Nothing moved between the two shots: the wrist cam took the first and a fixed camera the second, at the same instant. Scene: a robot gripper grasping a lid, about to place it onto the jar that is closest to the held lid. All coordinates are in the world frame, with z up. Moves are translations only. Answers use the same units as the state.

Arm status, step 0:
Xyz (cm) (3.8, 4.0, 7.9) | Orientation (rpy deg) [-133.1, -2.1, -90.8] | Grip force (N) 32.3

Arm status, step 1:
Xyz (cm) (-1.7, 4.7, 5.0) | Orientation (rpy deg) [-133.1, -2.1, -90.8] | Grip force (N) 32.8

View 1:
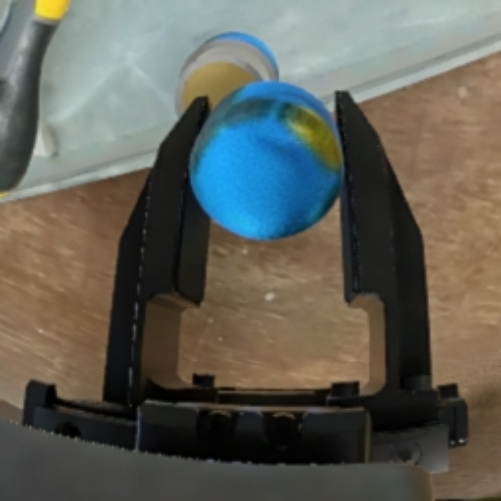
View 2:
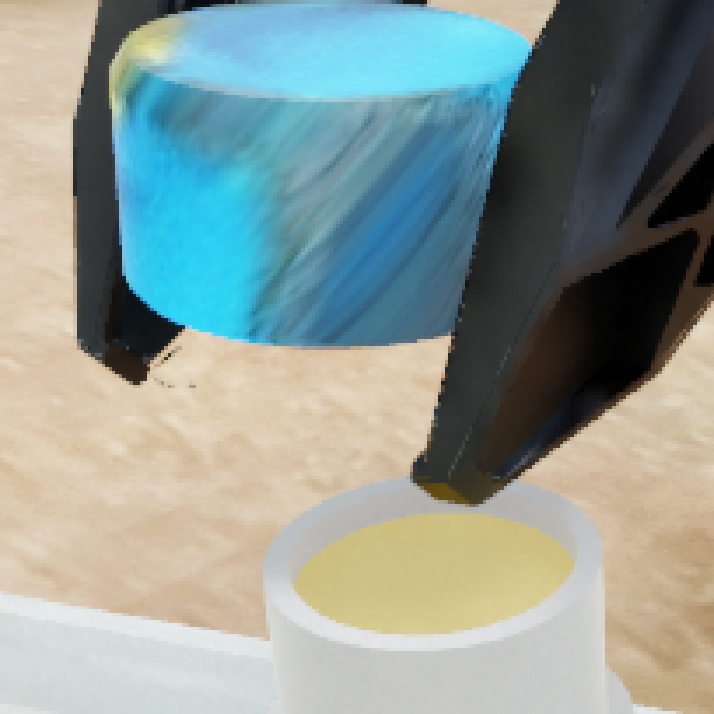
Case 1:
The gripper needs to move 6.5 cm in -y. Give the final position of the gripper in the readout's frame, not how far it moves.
(-1.7, -1.8, 5.0)
